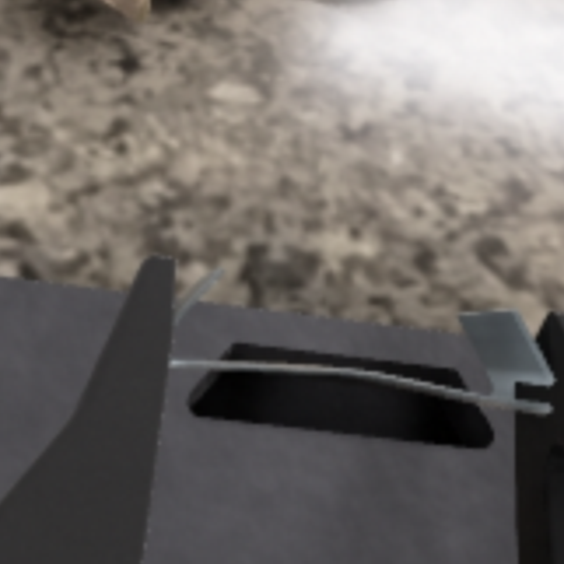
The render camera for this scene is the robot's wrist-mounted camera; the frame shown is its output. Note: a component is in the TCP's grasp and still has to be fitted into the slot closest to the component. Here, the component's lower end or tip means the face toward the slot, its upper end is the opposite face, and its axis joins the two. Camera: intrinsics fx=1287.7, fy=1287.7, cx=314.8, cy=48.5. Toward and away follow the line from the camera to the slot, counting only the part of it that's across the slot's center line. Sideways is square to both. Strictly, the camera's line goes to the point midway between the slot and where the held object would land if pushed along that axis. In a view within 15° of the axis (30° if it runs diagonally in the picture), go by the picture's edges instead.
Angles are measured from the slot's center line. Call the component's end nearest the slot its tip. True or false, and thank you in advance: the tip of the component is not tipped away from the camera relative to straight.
False
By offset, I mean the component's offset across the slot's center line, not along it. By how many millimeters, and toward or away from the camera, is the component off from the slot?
7 mm toward the camera.
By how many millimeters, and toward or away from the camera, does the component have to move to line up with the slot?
7 mm away from the camera.
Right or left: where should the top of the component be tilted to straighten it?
left
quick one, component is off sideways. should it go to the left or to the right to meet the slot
to the right
